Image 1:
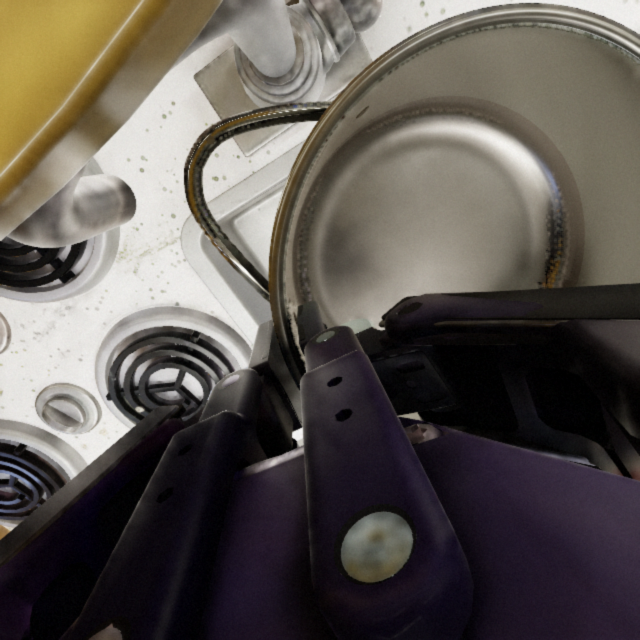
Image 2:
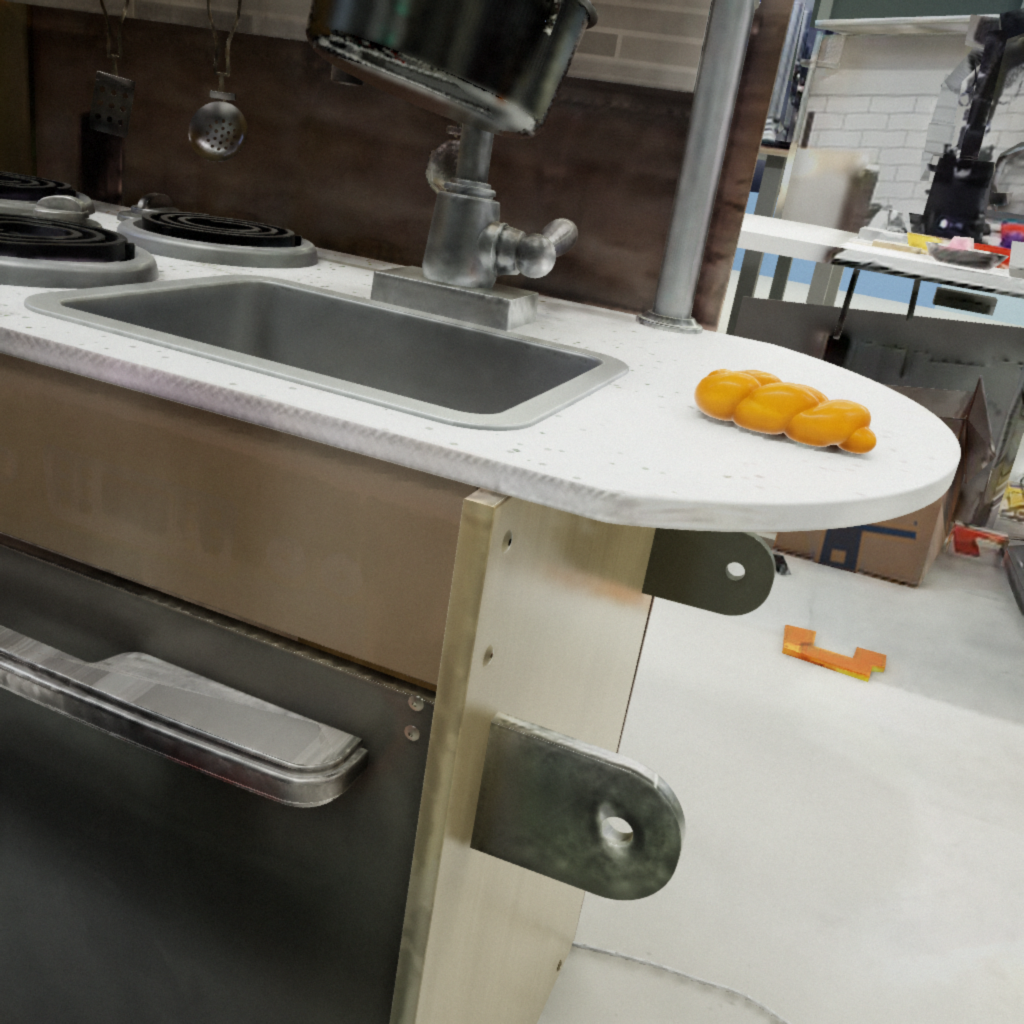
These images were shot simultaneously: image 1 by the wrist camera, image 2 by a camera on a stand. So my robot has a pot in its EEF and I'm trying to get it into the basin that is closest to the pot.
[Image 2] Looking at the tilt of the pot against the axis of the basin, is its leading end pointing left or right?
left
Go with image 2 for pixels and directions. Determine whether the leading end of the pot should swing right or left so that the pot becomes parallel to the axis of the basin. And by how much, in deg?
right, 13°
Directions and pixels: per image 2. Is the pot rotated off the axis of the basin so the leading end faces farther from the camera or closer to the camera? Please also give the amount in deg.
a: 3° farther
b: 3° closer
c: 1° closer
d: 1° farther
b
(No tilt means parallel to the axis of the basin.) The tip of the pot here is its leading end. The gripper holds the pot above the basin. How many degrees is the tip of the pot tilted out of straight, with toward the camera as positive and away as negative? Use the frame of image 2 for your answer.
+3°
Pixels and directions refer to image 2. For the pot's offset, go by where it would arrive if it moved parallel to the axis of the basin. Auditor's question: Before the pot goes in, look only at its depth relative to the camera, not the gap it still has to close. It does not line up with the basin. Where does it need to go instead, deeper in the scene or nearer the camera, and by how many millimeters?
Nearer the camera, 18.9 mm
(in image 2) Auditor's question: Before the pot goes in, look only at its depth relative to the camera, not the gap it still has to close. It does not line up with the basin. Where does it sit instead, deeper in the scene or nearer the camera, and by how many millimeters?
Deeper in the scene, 18.9 mm
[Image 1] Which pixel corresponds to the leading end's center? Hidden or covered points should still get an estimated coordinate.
(427, 258)
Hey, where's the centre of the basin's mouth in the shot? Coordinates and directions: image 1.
(385, 252)
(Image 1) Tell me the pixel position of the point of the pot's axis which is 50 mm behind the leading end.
(485, 272)
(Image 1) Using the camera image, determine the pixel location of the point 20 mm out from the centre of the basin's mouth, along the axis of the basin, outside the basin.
(390, 260)
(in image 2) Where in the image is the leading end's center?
(421, 99)
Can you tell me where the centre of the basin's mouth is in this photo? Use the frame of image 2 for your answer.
(348, 332)
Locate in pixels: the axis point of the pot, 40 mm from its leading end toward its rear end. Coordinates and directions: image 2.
(449, 12)
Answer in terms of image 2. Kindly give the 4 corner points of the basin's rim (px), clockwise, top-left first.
(43, 300), (258, 277), (611, 359), (488, 418)
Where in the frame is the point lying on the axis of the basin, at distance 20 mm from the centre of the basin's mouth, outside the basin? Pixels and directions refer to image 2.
(351, 291)
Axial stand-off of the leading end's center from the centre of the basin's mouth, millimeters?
111.5 mm
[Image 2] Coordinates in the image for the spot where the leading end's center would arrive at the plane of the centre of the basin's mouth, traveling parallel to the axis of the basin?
(396, 330)
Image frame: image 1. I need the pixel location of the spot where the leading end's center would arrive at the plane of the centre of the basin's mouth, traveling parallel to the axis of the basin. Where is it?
(382, 209)
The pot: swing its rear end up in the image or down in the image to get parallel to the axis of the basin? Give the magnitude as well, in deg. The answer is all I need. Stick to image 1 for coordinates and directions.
down, 13°
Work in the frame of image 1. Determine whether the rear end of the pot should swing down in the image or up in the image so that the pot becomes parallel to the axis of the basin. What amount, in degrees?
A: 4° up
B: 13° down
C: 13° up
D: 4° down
B
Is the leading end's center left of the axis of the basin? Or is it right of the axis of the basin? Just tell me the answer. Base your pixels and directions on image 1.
left
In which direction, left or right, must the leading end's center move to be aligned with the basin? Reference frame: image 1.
right
